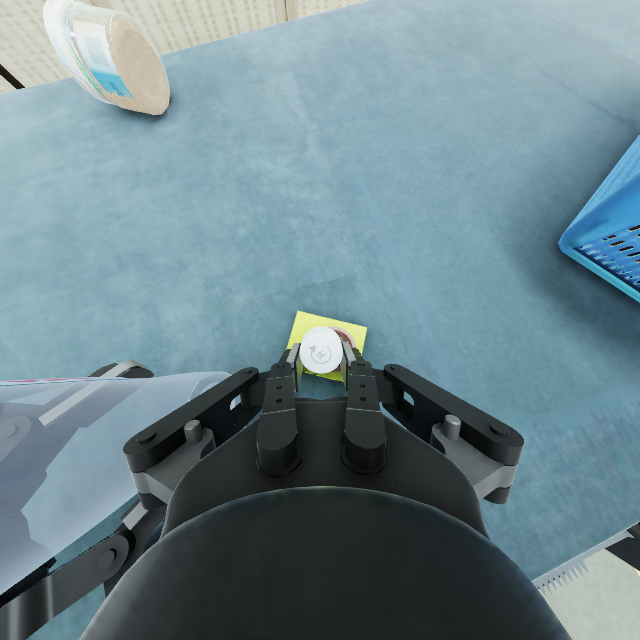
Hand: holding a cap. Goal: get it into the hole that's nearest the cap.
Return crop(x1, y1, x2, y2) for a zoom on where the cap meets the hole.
crop(260, 300, 370, 410)
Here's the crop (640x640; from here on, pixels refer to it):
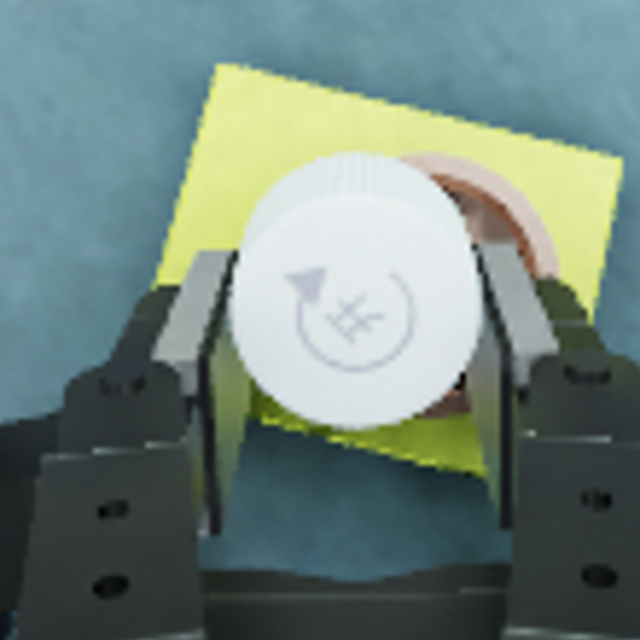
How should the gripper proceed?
Swing the cap's upper end 26 degrees toward the top of the picture, pivoting on its leading end. Shift the cap 10.8 mm to the right and 1.7 mm toward the bottom of the picture. Then push it straight in.
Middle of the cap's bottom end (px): (356, 262)
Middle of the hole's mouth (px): (428, 282)
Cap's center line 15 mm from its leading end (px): (355, 304)
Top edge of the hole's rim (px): (427, 173)
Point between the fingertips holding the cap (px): (356, 328)
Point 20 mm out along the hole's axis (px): (438, 269)
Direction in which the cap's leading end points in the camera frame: [0.01, -0.22, 0.97]
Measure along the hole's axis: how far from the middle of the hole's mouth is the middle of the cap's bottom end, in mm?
Can't tell exactly when looking along the axis: about 0 to 17 mm. A side view would settle it.
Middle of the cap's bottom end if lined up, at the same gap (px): (434, 275)
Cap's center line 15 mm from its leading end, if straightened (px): (356, 251)
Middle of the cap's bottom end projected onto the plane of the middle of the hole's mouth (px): (355, 270)
